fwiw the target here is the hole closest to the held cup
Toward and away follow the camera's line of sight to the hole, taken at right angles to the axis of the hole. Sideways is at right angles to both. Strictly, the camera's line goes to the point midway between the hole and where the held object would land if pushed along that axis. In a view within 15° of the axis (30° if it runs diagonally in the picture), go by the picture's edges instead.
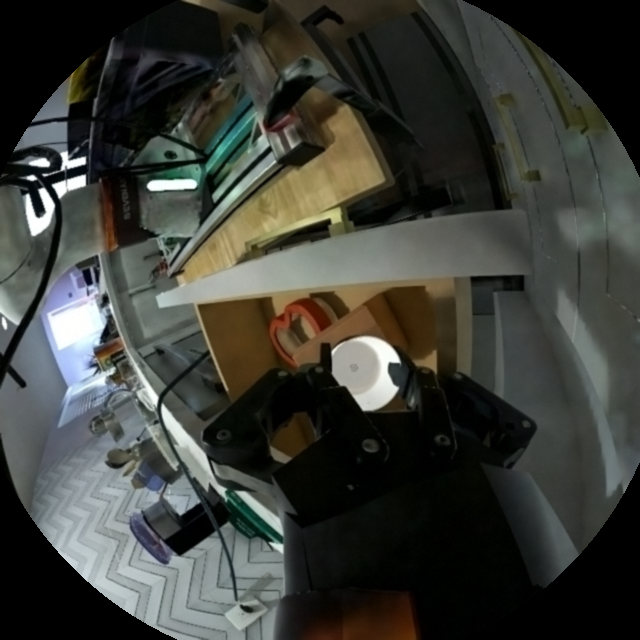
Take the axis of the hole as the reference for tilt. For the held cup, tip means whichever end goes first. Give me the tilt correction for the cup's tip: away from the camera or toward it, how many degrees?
Toward the camera, 12°
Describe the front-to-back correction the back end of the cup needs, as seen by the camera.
Leaning away from the camera
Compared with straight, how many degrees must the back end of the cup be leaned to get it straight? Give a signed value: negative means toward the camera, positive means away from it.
+12°
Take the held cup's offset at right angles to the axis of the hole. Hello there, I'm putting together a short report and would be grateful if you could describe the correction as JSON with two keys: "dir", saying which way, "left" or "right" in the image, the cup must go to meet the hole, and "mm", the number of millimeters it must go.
{"dir": "right", "mm": 3.6}
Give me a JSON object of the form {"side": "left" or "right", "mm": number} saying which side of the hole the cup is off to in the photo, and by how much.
{"side": "left", "mm": 3.6}
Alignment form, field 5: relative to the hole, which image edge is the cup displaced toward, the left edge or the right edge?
Left edge
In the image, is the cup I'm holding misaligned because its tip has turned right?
No
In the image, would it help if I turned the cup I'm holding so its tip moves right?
Yes
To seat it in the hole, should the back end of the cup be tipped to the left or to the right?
left
